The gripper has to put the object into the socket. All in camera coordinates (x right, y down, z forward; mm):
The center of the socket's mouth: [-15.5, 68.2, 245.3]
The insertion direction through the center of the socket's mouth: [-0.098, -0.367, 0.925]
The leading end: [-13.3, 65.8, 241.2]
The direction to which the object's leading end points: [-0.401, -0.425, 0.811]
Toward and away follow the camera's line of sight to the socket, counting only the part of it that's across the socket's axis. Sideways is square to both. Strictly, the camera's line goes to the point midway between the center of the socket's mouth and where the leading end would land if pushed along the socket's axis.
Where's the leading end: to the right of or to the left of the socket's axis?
Right
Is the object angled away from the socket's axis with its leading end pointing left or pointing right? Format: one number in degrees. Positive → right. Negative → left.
-18
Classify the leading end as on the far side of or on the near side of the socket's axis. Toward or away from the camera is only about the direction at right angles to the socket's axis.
Near side
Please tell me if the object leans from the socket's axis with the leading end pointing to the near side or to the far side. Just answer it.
Near side
